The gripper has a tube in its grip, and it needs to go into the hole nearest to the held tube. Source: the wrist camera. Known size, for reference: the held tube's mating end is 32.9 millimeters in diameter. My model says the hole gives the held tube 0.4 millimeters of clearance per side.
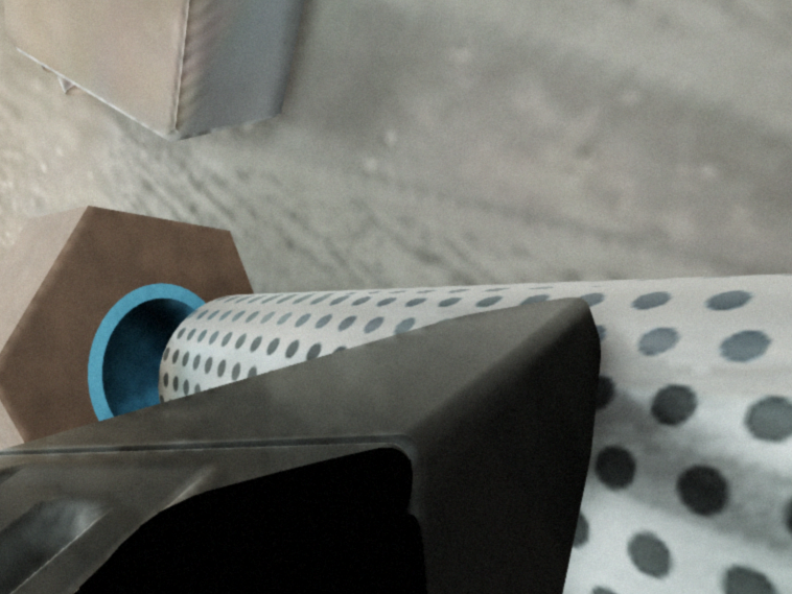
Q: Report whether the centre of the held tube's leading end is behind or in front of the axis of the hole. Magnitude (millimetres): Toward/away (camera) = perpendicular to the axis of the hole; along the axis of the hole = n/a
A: 7.9 mm in front

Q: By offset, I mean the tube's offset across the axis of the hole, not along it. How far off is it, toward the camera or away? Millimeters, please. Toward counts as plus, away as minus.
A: +7.9 mm

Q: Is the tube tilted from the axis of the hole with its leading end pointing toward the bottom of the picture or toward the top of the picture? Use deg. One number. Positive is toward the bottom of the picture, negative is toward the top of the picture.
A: -4

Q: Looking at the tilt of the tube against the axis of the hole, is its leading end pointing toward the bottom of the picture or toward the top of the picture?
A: Up

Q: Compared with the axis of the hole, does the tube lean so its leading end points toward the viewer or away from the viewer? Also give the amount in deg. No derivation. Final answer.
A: 20° away

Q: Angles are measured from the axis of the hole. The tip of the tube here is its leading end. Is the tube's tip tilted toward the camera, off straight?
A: No.

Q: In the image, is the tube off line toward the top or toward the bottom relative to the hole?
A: Toward the bottom

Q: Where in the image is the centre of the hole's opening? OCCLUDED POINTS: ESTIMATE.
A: (165, 369)

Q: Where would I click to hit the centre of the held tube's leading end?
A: (242, 380)

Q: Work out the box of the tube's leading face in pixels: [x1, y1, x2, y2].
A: [158, 294, 316, 465]

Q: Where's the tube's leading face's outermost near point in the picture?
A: (158, 372)

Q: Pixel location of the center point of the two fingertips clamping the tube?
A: (573, 486)

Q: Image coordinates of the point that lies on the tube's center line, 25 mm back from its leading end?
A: (305, 396)

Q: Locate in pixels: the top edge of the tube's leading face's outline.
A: (250, 295)

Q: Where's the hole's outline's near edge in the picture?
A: (102, 365)

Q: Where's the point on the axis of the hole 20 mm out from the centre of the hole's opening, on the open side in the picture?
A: (223, 373)

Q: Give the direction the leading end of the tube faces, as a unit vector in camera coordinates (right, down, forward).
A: [-0.49, -0.02, 0.87]

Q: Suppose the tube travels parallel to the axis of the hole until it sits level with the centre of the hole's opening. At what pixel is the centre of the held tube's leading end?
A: (136, 373)

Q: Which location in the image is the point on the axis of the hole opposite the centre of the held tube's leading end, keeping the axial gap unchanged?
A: (270, 375)
